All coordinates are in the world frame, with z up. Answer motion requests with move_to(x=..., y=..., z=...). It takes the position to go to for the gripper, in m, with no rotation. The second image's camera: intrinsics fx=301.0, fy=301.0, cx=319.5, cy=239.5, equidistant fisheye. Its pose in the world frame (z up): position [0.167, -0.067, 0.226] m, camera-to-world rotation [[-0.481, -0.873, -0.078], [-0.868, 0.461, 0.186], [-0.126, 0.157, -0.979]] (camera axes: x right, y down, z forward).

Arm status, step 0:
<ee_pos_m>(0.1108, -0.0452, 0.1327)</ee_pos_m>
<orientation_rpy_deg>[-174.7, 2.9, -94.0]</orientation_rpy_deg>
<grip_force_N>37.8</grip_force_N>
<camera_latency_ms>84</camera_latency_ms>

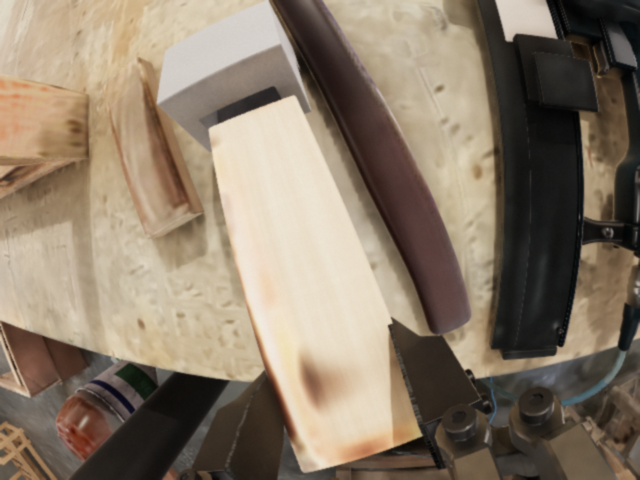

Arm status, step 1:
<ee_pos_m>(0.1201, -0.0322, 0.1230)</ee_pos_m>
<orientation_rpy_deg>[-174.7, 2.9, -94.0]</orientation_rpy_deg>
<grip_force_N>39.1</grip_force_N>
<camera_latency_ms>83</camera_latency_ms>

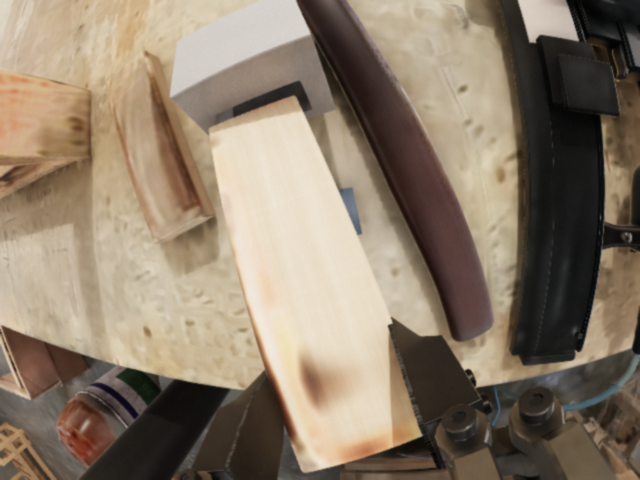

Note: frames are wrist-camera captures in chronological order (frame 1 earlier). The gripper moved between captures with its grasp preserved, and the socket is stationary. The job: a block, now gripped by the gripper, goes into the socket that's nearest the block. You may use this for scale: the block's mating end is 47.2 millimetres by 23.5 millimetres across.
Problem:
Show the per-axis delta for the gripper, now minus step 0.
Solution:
(0.0093, 0.0130, -0.0097)
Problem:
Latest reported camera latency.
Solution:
83 ms
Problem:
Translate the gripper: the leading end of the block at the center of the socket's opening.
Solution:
move_to(x=0.1252, y=-0.0390, z=0.1210)
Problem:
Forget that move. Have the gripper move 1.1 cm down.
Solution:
move_to(x=0.1201, y=-0.0322, z=0.1120)
